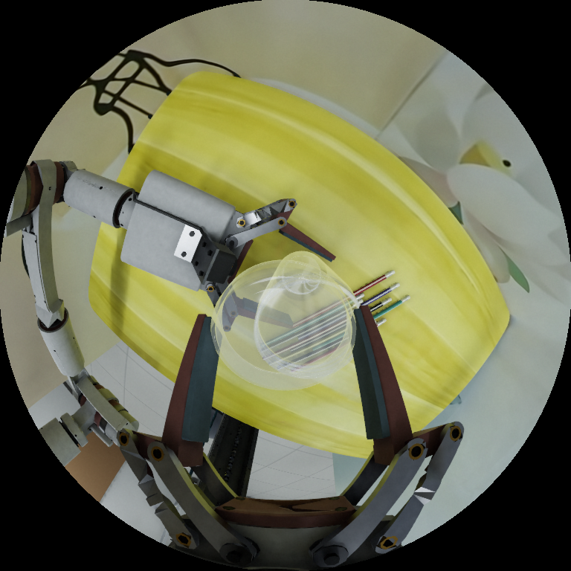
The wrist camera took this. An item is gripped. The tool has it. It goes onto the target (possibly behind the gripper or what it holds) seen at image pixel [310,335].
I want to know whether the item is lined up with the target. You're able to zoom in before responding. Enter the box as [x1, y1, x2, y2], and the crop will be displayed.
[150, 180, 420, 450]
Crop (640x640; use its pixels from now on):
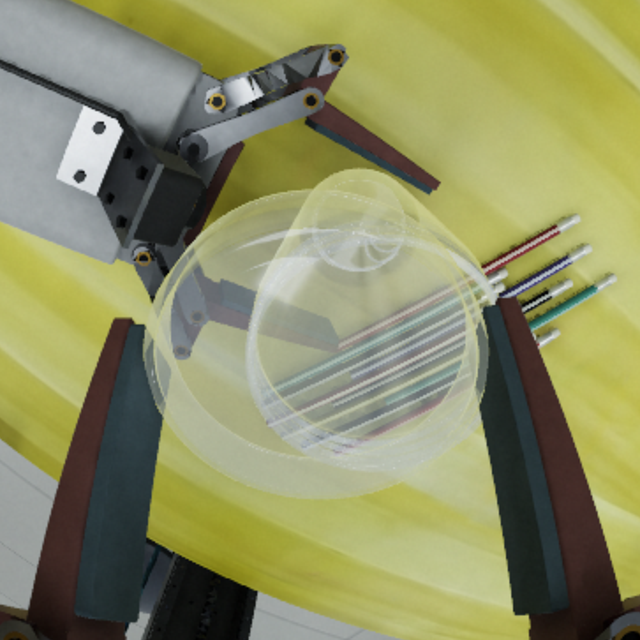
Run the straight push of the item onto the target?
Not yet. Tilt the item's tail end 5.1° closer to the camera, pivoting on its leading end. Shift the item 14.7 mm right and 8.8 mm farther from the camera. Then guide it straight on.
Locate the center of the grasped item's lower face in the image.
(316, 348)
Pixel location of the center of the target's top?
(380, 370)
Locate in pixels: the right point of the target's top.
(512, 362)
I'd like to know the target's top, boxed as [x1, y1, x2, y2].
[243, 235, 510, 473]
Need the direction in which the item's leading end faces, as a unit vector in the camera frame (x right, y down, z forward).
[0.03, -0.32, 0.95]
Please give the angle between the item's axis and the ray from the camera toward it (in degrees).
31.0°
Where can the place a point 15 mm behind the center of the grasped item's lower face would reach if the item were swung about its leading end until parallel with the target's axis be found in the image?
(312, 381)
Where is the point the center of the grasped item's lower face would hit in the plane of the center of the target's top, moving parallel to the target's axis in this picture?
(318, 338)
